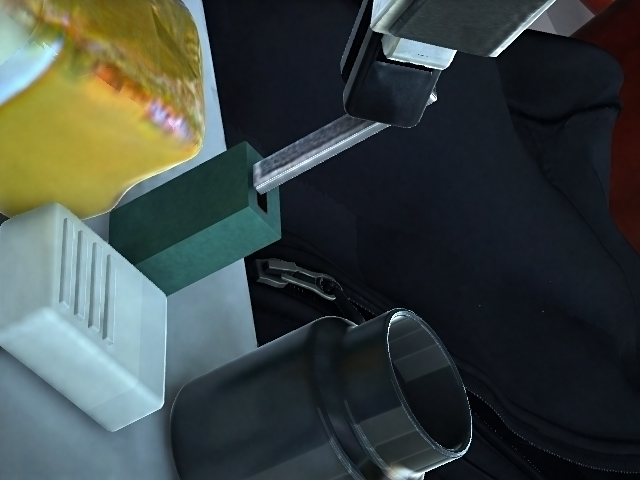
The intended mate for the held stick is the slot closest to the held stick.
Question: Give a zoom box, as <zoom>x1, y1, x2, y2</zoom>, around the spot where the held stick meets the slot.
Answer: <zoom>210, 110, 380, 280</zoom>
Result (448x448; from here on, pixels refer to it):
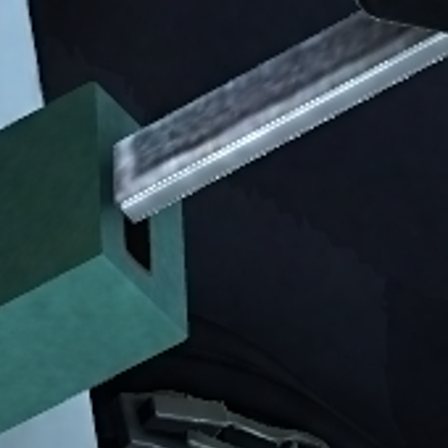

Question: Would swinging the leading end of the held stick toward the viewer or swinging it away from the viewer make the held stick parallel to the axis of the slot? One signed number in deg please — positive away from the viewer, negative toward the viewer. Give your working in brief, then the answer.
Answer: If it were straight, the held stick would be seen about 67° from end-on
It's seen about 70° from end-on
Its rear end leans 70 - 67 = 3° away from the viewer, so its leading end points toward the viewer
Answer: 3

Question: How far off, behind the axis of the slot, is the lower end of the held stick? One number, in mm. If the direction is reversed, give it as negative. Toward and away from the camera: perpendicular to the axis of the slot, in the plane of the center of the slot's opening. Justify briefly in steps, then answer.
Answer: Leading end at (120, 185), slot at (136, 224)
Gap along the axis ≈ 1.2 mm
Pushed straight in, it lands at (111, 190)
Its miss has a component of 7.1 px toward the viewer
Scale that way ≈ 3.71 px/mm
Offset = 7.1 / 3.71 = 1.9 mm
Answer: -1.9

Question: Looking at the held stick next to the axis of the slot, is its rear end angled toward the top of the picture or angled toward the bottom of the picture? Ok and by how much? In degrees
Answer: up, 1°

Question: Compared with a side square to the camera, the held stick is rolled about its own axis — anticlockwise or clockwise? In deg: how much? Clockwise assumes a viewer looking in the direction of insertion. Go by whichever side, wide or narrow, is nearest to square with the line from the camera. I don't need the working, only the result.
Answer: anticlockwise, 35°

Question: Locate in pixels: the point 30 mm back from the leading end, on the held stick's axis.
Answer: (357, 58)

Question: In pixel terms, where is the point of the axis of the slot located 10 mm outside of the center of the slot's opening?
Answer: (213, 184)

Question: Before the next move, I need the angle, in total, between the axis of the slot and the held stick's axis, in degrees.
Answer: 3°
